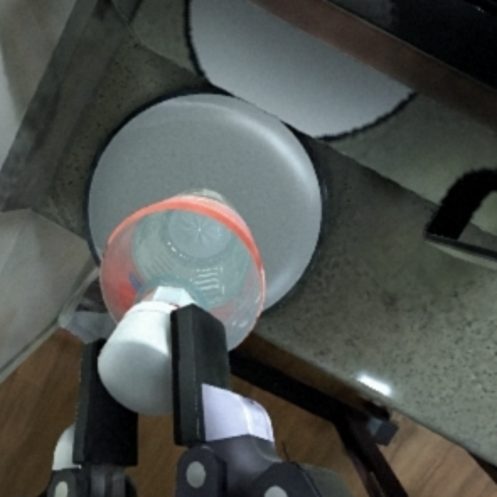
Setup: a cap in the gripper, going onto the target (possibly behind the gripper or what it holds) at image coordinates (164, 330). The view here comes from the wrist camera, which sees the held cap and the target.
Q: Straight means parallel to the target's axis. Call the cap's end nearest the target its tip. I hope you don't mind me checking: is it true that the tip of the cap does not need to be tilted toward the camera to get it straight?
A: Yes
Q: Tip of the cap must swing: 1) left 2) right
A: 1
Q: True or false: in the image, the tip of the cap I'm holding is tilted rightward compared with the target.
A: True
